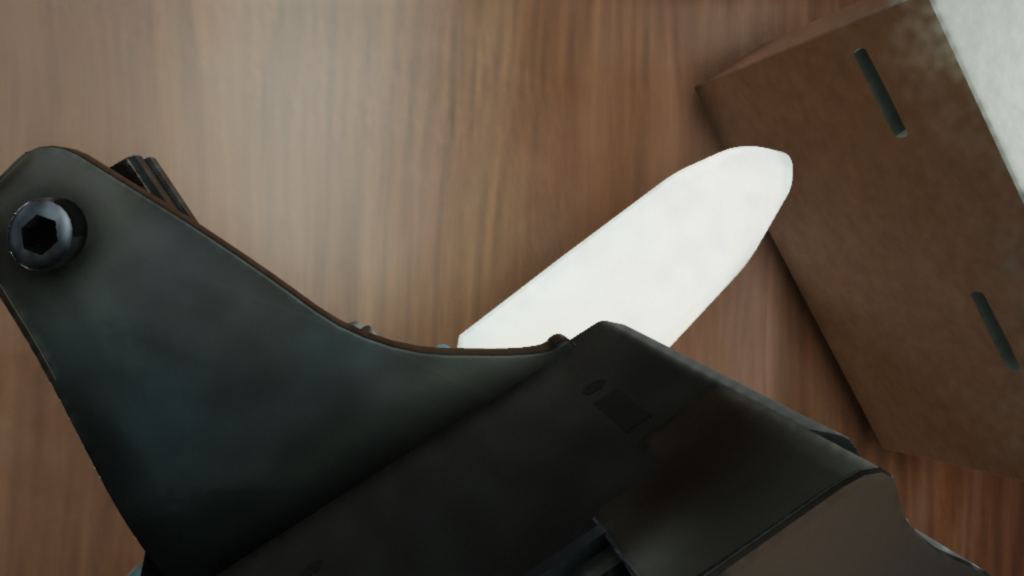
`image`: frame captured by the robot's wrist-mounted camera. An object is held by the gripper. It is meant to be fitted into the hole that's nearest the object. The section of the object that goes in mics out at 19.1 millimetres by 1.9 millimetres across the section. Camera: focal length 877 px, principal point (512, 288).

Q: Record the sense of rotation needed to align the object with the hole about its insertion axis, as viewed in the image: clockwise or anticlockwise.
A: clockwise
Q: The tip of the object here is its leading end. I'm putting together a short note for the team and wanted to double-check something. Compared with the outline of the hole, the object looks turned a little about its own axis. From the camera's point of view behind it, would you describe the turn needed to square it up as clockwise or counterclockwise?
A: Clockwise
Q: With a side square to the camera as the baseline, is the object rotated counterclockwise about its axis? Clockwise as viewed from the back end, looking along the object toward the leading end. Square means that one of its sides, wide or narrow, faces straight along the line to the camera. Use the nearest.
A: no
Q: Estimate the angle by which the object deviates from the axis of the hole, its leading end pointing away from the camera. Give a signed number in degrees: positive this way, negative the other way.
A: 7
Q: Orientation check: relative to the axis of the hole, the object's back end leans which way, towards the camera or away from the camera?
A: towards
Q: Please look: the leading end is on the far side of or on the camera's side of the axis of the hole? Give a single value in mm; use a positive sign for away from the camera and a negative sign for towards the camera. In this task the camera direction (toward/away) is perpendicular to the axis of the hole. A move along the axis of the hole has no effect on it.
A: 1
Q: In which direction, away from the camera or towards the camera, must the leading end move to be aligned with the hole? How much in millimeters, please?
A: 1 mm towards
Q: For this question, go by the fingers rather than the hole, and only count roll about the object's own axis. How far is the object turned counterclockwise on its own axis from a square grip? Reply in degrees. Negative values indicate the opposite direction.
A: 4
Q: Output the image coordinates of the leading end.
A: (789, 159)
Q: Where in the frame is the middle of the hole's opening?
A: (880, 93)
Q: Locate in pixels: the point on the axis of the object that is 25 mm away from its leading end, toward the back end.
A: (708, 221)
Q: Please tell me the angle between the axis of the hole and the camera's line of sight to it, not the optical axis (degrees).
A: 48
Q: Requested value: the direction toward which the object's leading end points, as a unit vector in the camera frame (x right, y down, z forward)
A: [0.75, -0.53, 0.39]
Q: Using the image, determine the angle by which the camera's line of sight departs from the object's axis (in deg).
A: 48
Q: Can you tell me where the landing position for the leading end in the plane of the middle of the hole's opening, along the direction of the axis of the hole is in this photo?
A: (880, 96)
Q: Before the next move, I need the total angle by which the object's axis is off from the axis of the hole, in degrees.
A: 7
